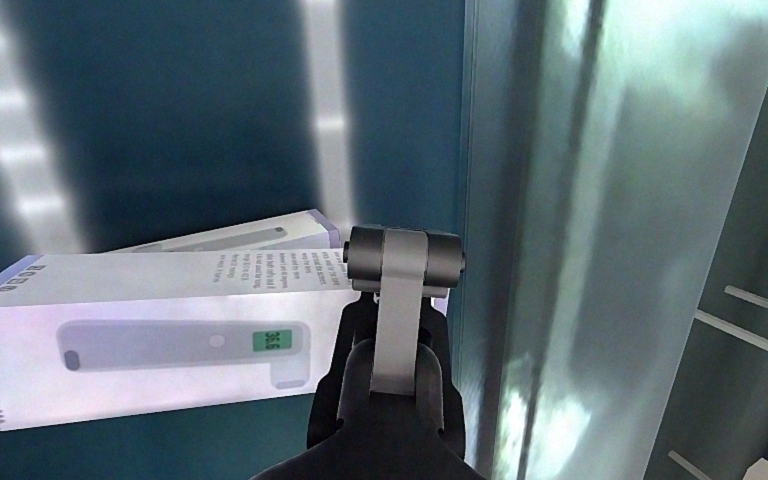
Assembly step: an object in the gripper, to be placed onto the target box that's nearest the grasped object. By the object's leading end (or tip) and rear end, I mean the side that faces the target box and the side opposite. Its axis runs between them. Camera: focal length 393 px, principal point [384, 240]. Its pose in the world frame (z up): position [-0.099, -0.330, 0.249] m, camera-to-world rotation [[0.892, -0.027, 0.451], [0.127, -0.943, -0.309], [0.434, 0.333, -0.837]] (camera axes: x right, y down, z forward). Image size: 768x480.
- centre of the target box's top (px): [194, 304]
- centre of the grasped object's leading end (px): [246, 295]
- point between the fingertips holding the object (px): [392, 305]
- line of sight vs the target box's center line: 28°
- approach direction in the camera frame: [-0.43, -0.33, 0.84]
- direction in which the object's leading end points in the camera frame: [-0.27, -0.32, 0.91]
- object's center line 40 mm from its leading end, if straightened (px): [259, 340]
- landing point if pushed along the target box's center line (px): [239, 273]
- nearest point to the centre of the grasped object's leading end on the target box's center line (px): [196, 331]

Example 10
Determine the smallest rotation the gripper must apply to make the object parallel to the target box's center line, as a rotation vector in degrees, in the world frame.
[1, 10, 0]

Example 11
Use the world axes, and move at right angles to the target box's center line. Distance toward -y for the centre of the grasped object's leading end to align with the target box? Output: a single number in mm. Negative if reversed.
16.6

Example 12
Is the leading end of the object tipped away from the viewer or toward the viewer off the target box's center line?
away

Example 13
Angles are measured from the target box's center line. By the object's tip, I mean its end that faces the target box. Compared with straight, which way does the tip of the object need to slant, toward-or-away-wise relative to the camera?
Toward the camera

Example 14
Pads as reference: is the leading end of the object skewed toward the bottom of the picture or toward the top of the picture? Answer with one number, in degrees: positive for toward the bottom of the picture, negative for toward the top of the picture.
1

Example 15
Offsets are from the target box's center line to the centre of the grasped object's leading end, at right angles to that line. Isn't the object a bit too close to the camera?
Yes

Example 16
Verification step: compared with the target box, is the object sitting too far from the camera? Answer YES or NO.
NO

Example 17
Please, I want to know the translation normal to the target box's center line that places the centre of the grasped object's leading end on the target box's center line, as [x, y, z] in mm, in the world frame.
[-22.2, -16.6, 0.0]

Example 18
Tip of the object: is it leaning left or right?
Right.

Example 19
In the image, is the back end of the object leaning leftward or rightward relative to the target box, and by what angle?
Leftward, 10°

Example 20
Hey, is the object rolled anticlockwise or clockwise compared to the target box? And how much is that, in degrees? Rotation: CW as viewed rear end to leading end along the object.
clockwise, 10°

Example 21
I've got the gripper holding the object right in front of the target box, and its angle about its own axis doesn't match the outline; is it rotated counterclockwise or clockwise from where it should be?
It's rotated 10° clockwise from where it should be.

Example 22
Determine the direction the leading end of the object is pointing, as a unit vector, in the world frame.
[0.18, -0.01, -0.98]
